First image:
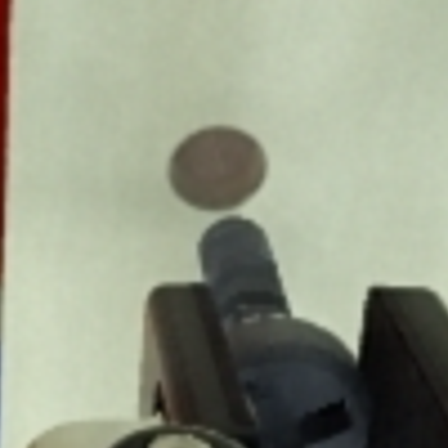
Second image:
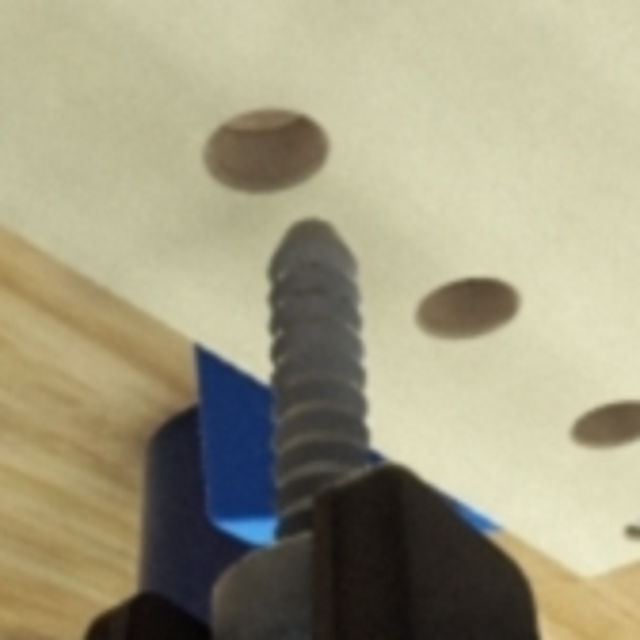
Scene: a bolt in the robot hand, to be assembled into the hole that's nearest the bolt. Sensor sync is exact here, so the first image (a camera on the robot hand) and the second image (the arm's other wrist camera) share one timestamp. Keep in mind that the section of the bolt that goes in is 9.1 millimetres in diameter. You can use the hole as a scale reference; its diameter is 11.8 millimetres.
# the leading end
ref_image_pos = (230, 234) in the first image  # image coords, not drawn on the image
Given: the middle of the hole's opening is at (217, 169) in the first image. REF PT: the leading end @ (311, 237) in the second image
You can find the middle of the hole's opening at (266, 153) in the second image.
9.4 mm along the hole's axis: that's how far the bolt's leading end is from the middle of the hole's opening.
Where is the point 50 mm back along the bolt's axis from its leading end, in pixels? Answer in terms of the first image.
(281, 436)

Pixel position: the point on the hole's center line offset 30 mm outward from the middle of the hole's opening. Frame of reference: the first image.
(238, 295)

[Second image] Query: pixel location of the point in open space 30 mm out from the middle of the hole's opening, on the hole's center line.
(297, 399)

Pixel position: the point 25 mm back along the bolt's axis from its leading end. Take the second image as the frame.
(320, 436)

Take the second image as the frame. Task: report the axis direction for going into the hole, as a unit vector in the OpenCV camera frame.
[-0.10, -0.83, 0.55]

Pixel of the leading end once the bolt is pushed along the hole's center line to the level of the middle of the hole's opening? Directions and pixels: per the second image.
(301, 167)

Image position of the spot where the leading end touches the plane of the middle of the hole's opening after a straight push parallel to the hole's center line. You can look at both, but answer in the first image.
(224, 197)

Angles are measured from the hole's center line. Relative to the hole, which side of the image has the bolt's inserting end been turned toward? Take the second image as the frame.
Right

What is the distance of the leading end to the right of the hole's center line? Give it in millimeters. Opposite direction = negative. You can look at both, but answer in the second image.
3.4

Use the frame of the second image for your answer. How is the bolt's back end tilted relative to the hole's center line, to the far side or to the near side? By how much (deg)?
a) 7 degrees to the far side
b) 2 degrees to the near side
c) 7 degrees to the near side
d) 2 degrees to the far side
c

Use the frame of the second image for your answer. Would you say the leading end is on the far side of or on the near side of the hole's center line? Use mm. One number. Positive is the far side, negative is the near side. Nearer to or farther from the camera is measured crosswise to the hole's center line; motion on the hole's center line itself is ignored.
3.0

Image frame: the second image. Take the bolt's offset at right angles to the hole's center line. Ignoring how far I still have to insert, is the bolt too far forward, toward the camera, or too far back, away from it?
It's too far back.
